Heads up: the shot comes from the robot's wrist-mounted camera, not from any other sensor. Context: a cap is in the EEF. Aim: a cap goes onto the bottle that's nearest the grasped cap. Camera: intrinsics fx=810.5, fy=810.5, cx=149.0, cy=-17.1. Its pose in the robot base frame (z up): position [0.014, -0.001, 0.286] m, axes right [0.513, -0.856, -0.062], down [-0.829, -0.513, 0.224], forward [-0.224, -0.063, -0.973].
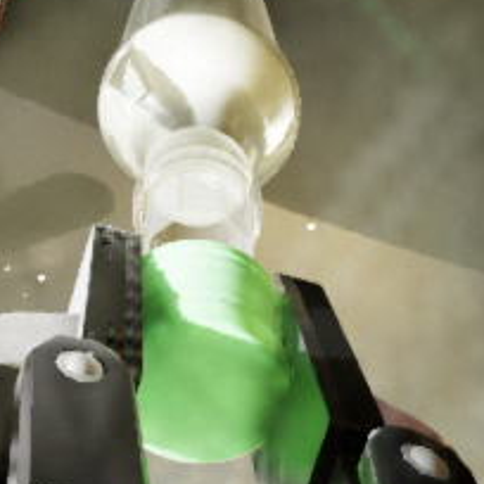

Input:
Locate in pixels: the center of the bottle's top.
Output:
(196, 260)
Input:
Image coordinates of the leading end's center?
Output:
(197, 306)
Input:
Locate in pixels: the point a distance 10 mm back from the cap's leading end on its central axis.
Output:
(197, 355)
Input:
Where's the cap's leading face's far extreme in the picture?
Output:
(196, 369)
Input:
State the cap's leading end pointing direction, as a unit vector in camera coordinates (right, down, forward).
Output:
[0.05, -0.33, 0.94]
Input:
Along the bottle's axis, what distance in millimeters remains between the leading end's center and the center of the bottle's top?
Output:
12.6 mm
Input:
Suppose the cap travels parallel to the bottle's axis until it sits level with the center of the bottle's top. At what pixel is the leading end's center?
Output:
(197, 260)
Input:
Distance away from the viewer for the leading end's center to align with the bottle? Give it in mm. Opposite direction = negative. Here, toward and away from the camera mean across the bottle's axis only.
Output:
-0.1
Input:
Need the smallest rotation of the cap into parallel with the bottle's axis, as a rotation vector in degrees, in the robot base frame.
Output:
[-4, 5, 0]
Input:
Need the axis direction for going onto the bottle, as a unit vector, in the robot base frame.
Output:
[0.00, 0.00, -1.00]
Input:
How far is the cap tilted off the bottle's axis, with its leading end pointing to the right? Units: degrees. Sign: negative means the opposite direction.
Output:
0
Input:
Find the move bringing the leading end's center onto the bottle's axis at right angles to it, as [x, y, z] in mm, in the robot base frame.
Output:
[0.0, 0.2, 0.0]
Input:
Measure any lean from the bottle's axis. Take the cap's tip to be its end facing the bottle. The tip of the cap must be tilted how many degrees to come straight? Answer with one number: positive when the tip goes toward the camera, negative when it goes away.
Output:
-6°
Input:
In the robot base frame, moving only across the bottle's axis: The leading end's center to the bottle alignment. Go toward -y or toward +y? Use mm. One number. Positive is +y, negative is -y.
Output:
0.2
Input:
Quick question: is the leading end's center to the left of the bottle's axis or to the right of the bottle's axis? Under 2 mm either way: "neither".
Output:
neither
